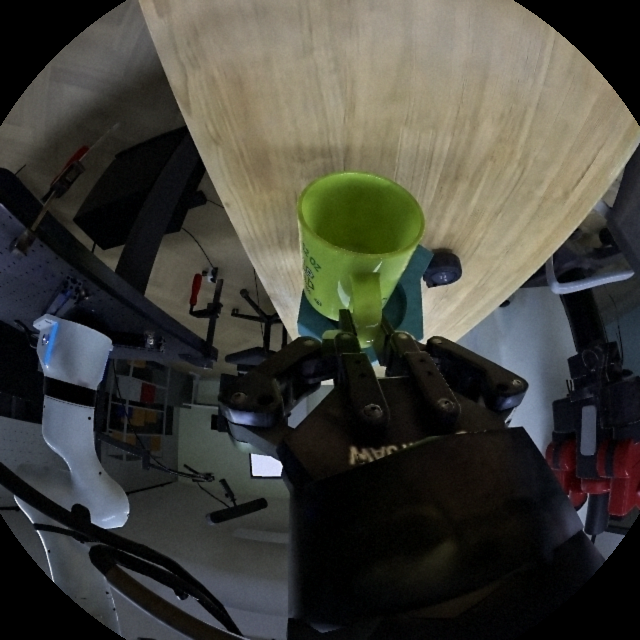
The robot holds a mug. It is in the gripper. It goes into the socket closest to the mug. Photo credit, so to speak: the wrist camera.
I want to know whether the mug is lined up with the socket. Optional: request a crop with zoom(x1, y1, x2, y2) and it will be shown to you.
zoom(220, 140, 470, 390)
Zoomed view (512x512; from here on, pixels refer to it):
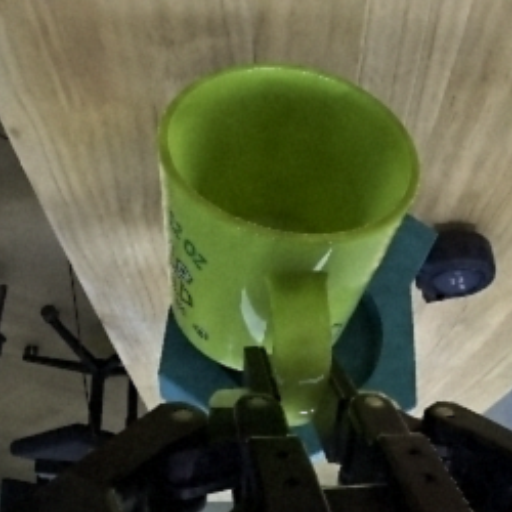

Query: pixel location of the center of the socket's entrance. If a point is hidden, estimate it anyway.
[296, 321]

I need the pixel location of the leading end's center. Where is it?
[260, 291]

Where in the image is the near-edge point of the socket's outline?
[270, 403]

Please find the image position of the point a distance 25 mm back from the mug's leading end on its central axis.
[267, 260]

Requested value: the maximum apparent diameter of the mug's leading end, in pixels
180

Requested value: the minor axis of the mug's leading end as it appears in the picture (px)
152

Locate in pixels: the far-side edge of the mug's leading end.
[284, 225]

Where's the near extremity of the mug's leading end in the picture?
[232, 369]

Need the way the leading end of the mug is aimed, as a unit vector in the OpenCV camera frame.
[-0.02, 0.39, 0.92]

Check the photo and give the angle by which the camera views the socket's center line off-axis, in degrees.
30

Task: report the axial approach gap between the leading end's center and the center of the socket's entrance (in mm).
14

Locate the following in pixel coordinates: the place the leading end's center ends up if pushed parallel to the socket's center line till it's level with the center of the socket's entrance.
[256, 305]

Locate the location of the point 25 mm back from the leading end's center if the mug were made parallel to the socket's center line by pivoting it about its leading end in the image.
[268, 260]

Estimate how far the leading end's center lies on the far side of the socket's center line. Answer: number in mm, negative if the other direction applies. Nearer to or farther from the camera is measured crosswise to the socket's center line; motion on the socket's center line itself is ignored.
+1

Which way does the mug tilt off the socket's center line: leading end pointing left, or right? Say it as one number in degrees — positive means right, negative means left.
+1

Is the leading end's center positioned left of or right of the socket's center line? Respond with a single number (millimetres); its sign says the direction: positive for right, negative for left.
-21

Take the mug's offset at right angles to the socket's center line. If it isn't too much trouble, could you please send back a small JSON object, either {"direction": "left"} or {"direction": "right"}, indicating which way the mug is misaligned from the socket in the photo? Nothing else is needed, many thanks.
{"direction": "left"}

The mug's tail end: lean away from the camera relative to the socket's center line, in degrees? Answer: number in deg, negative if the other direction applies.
0
